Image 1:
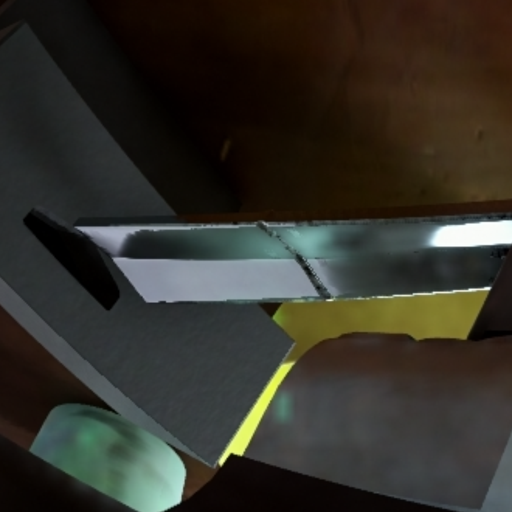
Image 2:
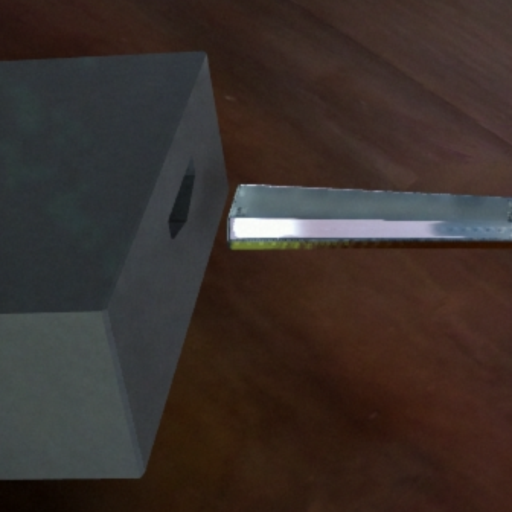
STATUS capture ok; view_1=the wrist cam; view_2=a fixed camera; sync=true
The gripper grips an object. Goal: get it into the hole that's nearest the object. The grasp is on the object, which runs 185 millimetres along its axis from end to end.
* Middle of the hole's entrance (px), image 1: (78, 253)
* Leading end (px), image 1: (112, 258)
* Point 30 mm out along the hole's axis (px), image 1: (156, 273)
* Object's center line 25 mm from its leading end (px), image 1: (188, 258)
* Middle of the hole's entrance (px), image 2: (183, 203)
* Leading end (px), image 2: (227, 219)
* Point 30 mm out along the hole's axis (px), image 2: (357, 196)
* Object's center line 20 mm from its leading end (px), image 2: (345, 220)
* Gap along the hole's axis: 7.8 mm
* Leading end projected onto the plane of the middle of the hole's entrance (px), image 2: (183, 220)
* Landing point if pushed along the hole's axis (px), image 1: (94, 253)

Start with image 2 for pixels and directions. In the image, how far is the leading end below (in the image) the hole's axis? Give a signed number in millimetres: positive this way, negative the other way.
3.0

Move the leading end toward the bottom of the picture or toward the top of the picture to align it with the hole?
Up

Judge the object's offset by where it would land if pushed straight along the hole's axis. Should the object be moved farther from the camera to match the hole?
Yes

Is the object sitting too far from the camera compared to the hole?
No

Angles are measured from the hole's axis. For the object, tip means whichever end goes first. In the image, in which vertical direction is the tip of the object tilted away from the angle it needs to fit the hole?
Up

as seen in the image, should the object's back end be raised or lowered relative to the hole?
it should be raised.

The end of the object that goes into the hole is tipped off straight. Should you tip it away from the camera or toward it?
away

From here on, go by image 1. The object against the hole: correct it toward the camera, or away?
toward the camera
